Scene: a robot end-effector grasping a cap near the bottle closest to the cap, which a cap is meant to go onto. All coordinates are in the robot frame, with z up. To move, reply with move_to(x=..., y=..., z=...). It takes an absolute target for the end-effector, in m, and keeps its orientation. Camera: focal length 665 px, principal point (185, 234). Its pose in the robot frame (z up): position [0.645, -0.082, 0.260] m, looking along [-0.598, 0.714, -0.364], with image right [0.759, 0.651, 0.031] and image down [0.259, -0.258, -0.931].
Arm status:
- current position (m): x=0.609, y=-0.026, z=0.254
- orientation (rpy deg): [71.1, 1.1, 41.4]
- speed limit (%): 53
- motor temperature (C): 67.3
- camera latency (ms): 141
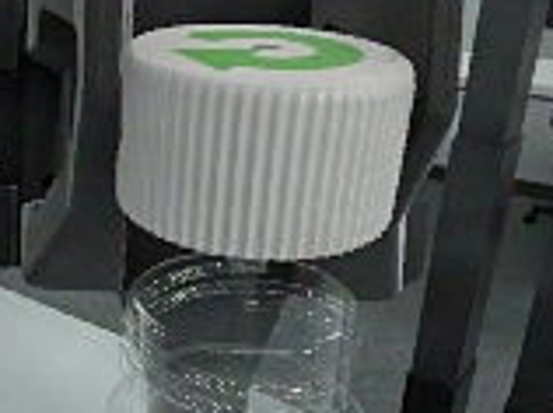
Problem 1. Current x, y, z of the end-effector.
x=0.609, y=-0.026, z=0.254
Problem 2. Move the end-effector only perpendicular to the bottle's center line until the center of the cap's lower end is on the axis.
move_to(x=0.611, y=-0.029, z=0.254)
